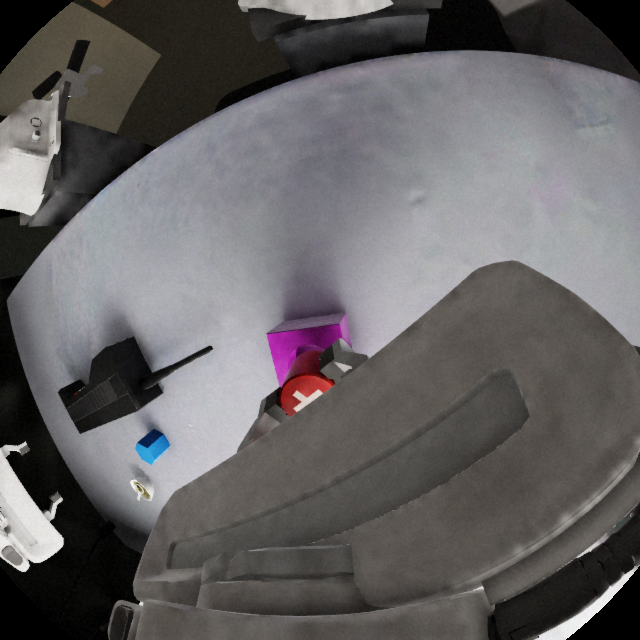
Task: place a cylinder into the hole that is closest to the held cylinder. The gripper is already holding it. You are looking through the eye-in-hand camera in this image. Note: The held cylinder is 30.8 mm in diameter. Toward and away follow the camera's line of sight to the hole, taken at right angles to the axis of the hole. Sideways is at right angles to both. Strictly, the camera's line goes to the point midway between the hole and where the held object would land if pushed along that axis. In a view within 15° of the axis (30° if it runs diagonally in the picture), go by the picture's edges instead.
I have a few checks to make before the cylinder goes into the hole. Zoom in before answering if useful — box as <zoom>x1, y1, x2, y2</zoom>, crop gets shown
<zoom>250, 300, 380, 430</zoom>
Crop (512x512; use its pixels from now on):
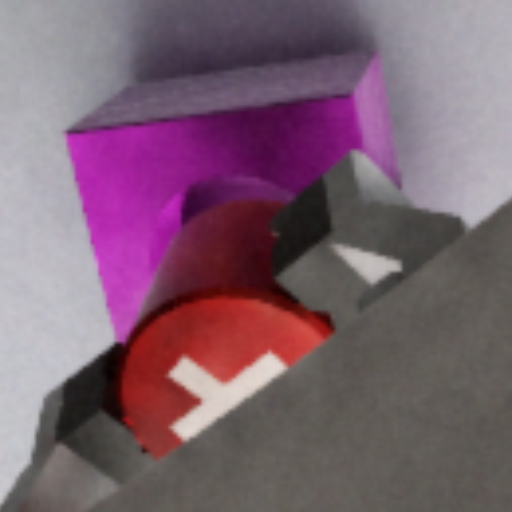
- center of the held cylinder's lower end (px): [259, 291]
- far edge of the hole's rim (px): [200, 337]
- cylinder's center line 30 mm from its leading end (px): [235, 395]
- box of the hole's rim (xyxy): [149, 175, 336, 351]
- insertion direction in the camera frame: [0.20, -0.23, 0.95]
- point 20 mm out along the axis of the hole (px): [209, 318]
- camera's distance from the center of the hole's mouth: 18.0 cm
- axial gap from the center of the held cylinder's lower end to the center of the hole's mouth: 13 mm
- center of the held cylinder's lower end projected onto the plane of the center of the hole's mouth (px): [277, 258]

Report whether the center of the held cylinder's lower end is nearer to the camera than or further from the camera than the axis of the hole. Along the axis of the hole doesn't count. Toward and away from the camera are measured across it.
nearer

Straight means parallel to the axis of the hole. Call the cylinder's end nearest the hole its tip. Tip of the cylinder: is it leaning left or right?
Left.

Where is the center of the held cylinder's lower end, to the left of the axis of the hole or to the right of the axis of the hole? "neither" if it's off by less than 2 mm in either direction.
right

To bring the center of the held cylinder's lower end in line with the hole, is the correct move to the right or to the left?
left
